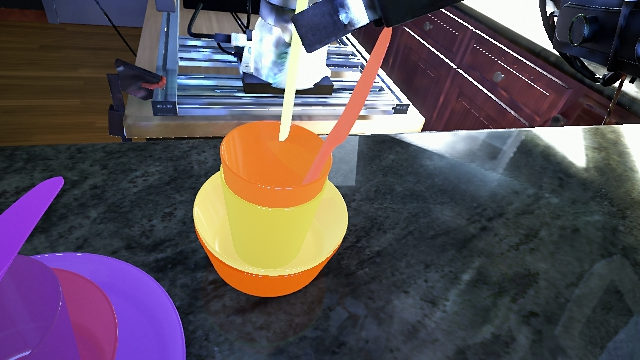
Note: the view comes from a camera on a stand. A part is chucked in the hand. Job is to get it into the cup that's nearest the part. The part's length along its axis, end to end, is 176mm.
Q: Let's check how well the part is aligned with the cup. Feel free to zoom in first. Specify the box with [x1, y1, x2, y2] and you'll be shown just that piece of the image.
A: [190, 20, 400, 230]
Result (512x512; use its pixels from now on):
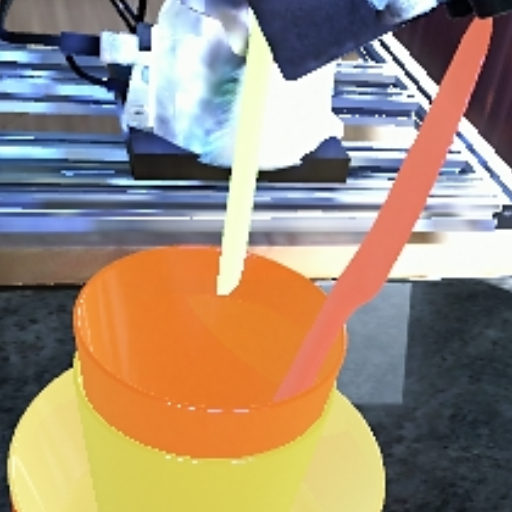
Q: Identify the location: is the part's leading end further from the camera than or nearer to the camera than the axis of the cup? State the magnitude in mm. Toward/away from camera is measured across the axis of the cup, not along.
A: Further, 4.3 mm
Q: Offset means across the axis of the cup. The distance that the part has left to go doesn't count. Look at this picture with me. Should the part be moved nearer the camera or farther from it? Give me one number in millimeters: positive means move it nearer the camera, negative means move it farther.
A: +4.3 mm
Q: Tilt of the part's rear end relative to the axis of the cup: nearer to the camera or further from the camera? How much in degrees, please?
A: Further, 7°
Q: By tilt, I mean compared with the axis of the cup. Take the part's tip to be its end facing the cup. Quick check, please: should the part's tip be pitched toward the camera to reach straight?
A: No
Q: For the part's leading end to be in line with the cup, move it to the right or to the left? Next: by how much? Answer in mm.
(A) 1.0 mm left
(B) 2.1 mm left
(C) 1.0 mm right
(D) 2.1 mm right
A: B
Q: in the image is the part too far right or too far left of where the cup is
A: too far right
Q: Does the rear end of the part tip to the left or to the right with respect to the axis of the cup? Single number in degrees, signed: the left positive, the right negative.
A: -1
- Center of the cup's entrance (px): (214, 319)
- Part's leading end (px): (225, 291)
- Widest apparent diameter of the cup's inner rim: 260 px
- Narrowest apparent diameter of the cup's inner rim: 154 px
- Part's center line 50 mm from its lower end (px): (247, 114)
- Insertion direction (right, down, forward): [-0.16, 0.75, 0.64]
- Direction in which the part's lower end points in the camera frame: [-0.17, 0.83, 0.54]
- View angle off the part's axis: 63°
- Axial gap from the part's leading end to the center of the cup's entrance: 6.9 mm
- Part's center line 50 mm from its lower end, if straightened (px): (243, 122)
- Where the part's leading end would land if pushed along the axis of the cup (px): (222, 311)
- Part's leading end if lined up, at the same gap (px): (216, 299)
